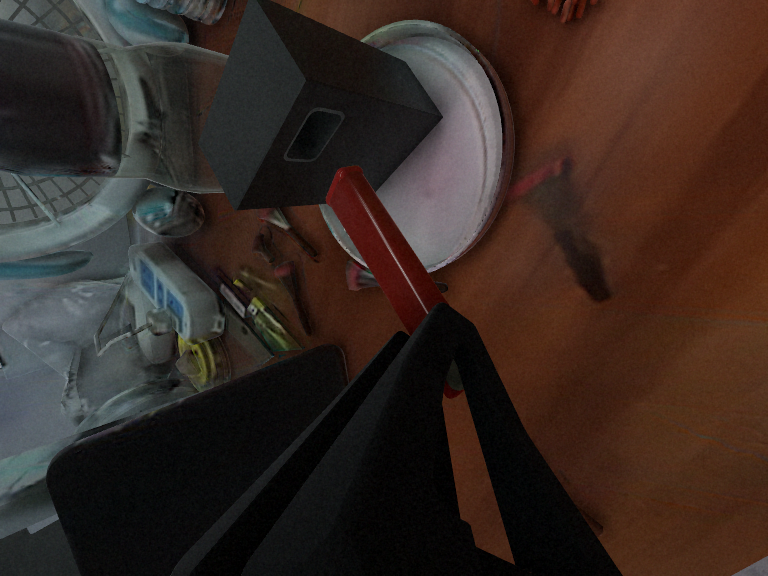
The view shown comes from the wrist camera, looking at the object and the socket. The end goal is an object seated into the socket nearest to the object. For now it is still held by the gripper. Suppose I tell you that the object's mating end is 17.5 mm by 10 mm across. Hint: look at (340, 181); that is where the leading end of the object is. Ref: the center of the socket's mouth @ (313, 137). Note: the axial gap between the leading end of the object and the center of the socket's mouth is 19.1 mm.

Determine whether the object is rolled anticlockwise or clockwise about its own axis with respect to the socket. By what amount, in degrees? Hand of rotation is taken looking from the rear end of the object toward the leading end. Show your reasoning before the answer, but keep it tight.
Across its leading end, its midline runs from (328, 183) to (351, 179)
Matched to the socket, that would run from (330, 181) to (350, 181)
So it's rolled about 14° anticlockwise
=> Anticlockwise, 14°
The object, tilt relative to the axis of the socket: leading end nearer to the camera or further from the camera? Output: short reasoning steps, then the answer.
If it were straight, the object would be seen about 63° from end-on
It's seen about 60° from end-on
Its rear end leans 63 - 60 = 3° nearer to the camera, so its leading end points further from the camera
=> Further
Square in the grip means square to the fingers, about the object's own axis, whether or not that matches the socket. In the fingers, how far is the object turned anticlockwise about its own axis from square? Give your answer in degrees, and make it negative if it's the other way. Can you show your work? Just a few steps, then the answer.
Across its leading end, its midline runs from (328, 183) to (351, 179)
Square in the fingers, that would run from (330, 180) to (349, 182)
So it's rolled about 16° anticlockwise
=> 16
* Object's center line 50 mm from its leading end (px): (416, 300)
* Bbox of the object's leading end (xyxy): [322, 161, 359, 199]
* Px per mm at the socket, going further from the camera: 1.7
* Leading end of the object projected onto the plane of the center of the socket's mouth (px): (314, 138)
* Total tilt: 3°
